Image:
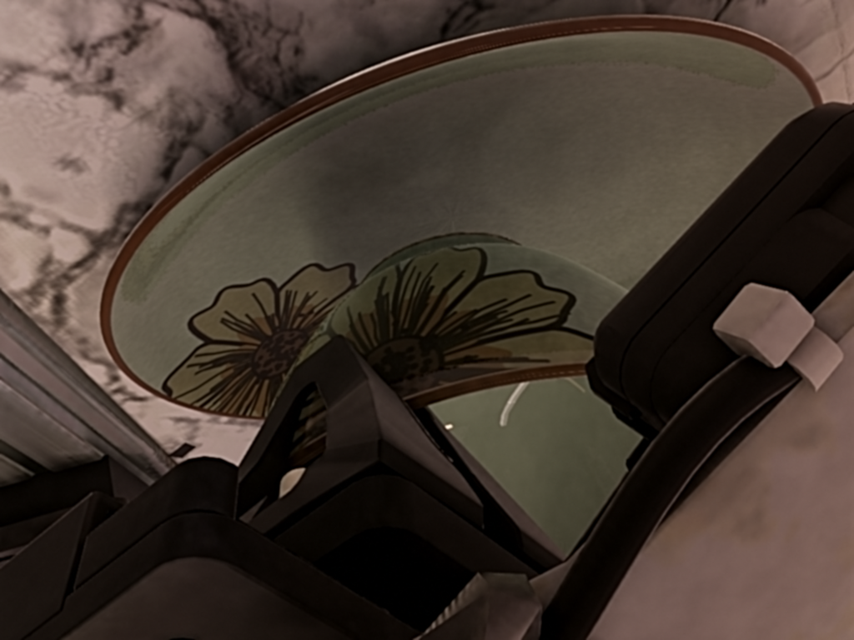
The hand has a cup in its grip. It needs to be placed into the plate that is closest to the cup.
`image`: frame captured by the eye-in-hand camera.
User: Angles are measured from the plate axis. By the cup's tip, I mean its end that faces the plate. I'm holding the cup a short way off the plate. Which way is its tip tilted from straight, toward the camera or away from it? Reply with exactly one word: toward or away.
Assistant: away

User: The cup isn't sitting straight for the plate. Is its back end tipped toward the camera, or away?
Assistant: Toward

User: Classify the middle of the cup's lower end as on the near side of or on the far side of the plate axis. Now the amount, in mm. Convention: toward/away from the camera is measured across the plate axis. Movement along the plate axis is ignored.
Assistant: near side, 10.5 mm

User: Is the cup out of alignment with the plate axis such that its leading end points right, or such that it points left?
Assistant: right

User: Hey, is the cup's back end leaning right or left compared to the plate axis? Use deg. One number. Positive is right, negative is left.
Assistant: -3

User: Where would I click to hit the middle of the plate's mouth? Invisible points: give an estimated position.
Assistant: (473, 280)

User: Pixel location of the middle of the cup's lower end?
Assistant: (447, 292)

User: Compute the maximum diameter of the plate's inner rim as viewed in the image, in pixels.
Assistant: 739 px

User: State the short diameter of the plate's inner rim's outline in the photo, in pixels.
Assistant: 318 px

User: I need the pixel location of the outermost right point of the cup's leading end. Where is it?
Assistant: (538, 266)

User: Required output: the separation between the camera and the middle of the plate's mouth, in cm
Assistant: 26.8 cm

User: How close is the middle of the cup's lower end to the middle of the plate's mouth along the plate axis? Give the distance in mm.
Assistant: 5.6 mm

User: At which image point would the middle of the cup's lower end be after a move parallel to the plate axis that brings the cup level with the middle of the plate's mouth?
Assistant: (441, 274)
